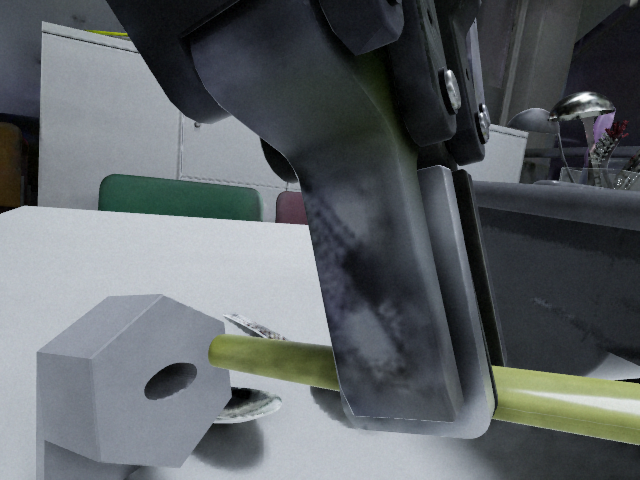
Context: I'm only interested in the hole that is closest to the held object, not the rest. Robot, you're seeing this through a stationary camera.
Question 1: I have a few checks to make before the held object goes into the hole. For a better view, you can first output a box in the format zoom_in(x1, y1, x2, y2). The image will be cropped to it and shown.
zoom_in(90, 200, 370, 480)
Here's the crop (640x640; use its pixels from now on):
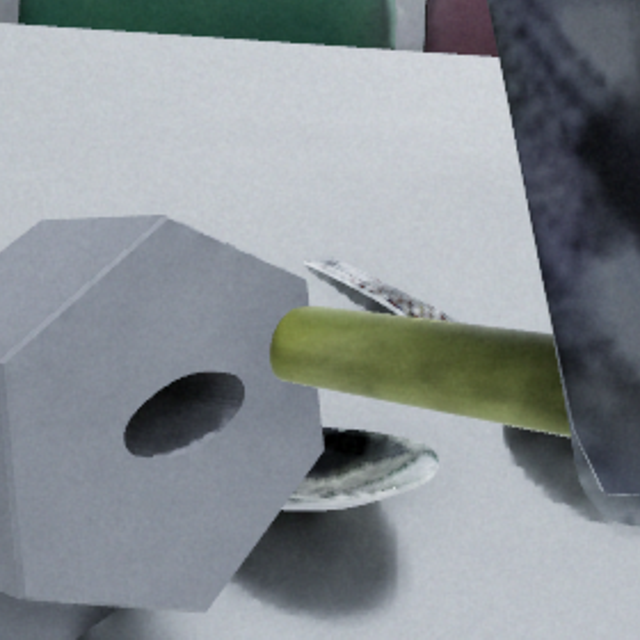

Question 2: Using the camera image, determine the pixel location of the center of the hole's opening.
[188, 413]

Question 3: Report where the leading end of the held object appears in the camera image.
[296, 341]

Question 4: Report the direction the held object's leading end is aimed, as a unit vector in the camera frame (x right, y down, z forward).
[-0.87, 0.02, 0.50]

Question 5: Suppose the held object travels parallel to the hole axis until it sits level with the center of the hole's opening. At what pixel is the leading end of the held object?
[173, 331]

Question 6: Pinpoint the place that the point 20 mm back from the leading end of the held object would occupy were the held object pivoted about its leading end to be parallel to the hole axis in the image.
[452, 352]

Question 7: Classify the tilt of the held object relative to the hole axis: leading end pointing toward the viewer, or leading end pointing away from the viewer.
Toward

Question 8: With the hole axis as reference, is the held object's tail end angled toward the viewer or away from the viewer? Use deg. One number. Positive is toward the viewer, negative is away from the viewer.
-6.1

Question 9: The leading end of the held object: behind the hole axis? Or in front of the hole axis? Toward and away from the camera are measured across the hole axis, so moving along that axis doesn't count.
In front

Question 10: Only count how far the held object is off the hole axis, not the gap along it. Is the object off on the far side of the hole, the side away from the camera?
No
